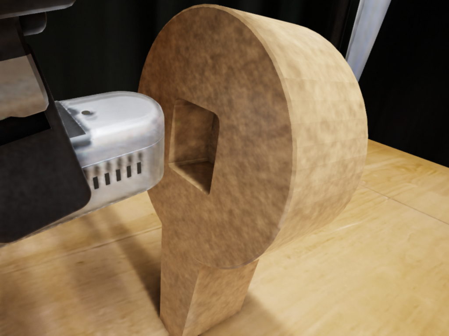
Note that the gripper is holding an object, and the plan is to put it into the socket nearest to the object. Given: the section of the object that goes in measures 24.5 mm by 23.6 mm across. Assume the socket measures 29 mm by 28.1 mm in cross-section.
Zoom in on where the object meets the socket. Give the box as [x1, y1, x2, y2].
[60, 10, 270, 220]
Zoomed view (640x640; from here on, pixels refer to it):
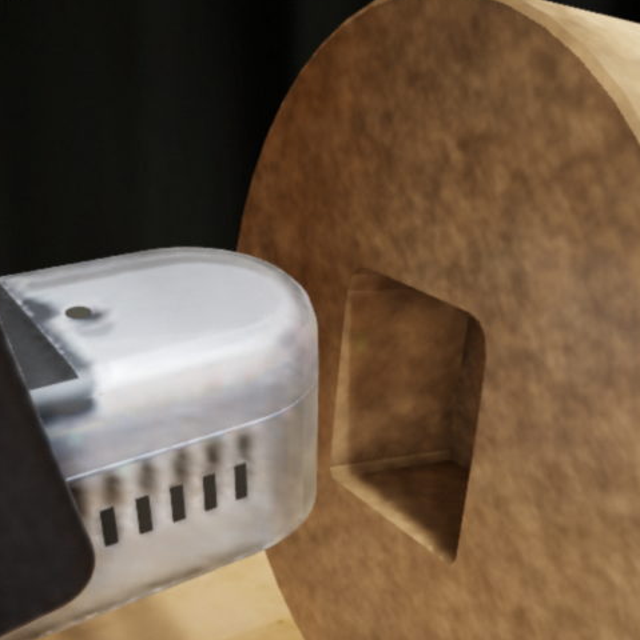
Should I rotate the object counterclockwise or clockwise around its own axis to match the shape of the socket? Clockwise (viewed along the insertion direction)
counterclockwise
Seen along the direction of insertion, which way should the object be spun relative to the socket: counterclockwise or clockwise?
It should be spun counterclockwise.
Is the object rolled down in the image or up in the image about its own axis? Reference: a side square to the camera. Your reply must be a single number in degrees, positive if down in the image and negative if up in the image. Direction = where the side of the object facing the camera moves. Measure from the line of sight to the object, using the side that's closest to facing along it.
36
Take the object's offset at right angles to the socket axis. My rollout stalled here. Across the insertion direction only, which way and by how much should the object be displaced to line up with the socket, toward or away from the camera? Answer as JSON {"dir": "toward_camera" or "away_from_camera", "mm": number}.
{"dir": "away_from_camera", "mm": 2.1}
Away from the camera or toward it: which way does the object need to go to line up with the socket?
away
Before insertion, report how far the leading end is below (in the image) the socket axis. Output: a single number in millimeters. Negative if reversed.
-4.9
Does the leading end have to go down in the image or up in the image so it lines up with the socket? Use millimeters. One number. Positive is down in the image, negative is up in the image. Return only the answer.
4.9
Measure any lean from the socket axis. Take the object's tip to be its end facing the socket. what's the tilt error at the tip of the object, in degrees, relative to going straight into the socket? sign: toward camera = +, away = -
+2°
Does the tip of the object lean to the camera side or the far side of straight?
It leans to the camera side, by 2°.
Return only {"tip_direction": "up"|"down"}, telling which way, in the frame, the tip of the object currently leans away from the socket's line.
{"tip_direction": "up"}
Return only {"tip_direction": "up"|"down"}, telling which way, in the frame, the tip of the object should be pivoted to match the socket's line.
{"tip_direction": "down"}
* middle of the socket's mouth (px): [400, 409]
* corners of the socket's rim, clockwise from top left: [349, 259], [493, 323], [454, 569], [328, 475]
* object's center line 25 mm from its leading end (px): [64, 441]
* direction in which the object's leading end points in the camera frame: [0.75, -0.31, 0.58]
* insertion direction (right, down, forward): [0.76, -0.14, 0.64]
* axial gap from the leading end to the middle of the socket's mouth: 13.7 mm
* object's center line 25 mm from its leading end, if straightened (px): [55, 392]
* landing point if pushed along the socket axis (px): [406, 366]
